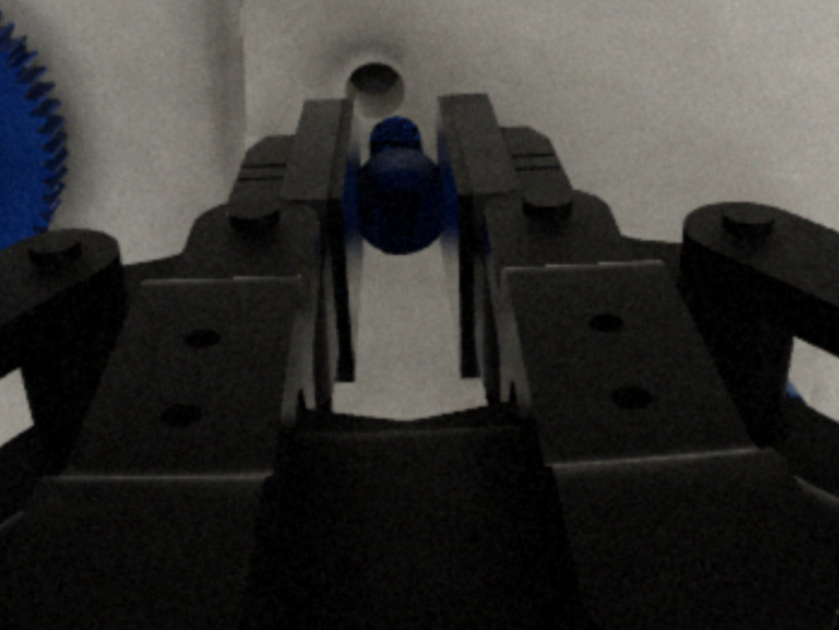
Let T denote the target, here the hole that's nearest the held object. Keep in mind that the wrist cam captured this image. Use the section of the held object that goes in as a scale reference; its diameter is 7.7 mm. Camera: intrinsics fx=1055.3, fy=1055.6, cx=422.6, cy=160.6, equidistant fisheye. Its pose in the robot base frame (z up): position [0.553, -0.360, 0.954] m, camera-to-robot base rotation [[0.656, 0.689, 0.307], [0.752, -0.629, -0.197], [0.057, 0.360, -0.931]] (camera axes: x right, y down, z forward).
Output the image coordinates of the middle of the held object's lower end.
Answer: (395, 140)
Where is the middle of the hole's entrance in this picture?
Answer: (374, 91)
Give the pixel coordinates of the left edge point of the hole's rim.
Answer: (345, 94)
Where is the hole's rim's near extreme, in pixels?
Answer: (372, 63)
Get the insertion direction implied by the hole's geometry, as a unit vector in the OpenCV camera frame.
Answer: [-0.06, -0.36, 0.93]
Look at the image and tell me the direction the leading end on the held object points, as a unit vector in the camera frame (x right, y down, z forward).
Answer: [-0.05, -0.37, 0.93]
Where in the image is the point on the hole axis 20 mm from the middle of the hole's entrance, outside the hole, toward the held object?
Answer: (376, 135)
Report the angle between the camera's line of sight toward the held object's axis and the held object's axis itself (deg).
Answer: 21
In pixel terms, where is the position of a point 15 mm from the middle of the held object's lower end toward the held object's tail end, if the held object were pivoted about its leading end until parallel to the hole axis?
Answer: (398, 177)
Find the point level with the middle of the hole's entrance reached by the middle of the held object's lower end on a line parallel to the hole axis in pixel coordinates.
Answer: (393, 122)
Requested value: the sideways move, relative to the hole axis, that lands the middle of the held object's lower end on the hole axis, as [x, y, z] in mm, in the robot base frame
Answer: [-5.8, 1.2, 0.0]
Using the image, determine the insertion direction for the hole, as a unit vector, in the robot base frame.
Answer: [0.00, 0.00, -1.00]
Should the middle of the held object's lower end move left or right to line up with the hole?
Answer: left
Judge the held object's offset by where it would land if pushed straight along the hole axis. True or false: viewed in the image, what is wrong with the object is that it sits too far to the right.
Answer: True
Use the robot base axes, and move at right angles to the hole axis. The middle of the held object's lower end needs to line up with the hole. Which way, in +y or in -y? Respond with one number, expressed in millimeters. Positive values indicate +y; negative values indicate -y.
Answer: 1.2
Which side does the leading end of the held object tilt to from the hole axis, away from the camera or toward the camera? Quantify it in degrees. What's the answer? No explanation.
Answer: 1° toward
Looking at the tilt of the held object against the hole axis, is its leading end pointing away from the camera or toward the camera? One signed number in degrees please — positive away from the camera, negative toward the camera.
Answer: -1
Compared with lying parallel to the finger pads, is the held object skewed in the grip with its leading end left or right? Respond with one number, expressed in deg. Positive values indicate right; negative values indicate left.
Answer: -1
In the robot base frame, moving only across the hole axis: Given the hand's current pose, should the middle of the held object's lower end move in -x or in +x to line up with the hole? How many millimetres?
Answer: 5.8 mm -x
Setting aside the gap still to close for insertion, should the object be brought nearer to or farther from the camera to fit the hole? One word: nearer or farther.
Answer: nearer
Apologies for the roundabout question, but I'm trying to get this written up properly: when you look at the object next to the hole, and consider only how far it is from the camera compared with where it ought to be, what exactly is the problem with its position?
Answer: It's too far from the camera
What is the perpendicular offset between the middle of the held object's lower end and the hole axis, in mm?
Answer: 5.9
